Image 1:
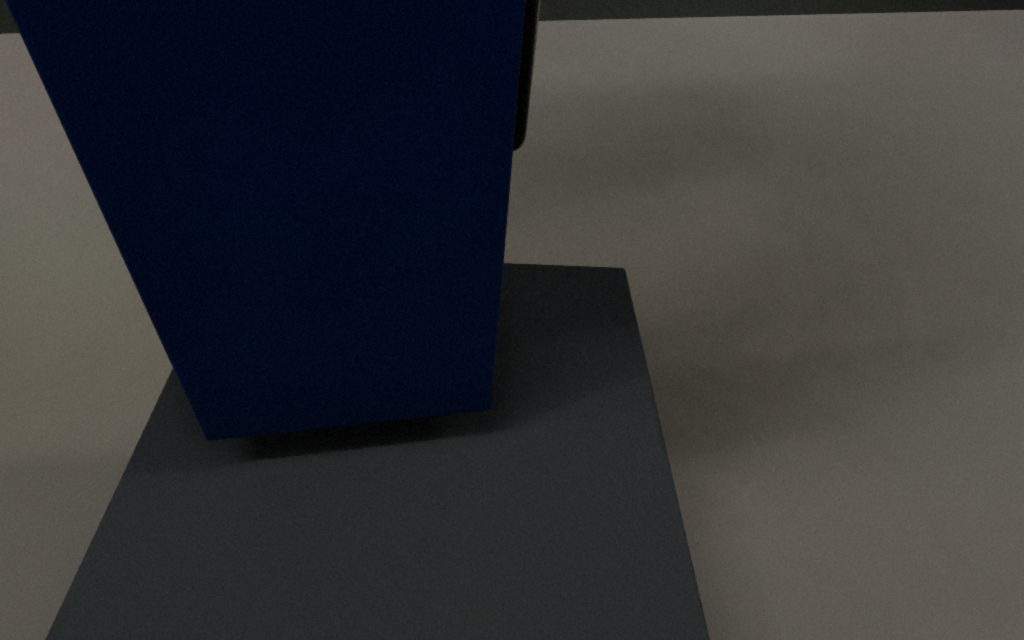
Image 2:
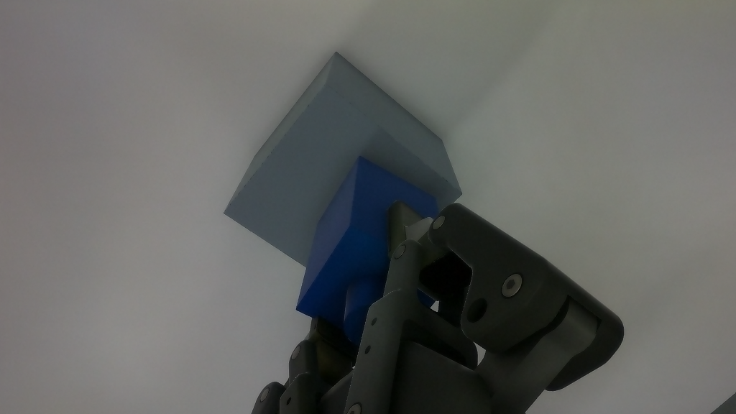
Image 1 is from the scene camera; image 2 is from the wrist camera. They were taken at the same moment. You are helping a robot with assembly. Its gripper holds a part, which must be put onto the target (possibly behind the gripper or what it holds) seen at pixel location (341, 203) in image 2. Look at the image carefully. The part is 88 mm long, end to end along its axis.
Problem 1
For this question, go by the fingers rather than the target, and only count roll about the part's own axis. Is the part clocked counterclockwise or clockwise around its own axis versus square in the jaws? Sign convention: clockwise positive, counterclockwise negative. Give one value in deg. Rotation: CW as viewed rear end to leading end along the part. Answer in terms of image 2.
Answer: -9
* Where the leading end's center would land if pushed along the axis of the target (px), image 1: (356, 360)
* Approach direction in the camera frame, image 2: [0.00, -0.47, 0.88]
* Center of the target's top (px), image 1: (412, 417)
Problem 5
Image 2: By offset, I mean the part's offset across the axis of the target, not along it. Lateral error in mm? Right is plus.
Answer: 17.7 mm
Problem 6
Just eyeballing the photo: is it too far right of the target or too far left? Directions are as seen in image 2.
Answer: It's too far right.
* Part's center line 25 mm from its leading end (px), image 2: (374, 235)
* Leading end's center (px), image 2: (375, 211)
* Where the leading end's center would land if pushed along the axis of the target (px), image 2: (375, 202)
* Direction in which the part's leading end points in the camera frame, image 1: [-0.07, 0.70, 0.71]
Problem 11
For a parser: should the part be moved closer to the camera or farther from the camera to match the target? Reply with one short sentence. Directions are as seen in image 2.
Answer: It should be moved farther from the camera.
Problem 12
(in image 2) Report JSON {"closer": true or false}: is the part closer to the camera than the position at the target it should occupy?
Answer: {"closer": true}
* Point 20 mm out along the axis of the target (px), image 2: (339, 222)
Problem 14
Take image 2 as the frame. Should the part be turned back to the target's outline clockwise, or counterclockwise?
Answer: clockwise
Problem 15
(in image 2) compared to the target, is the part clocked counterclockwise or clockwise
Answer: counterclockwise
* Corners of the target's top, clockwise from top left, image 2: (325, 82), (463, 193), (354, 300), (222, 213)
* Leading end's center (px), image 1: (351, 325)
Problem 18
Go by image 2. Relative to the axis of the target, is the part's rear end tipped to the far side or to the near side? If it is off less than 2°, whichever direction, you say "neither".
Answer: neither
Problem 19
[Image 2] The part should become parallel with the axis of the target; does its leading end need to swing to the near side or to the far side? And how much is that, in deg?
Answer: 1° to the near side
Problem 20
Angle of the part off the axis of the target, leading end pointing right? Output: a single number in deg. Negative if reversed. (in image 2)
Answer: +2
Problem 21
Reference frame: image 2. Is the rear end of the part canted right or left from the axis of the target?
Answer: Left
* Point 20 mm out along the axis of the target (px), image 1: (407, 338)
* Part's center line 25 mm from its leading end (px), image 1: (334, 213)
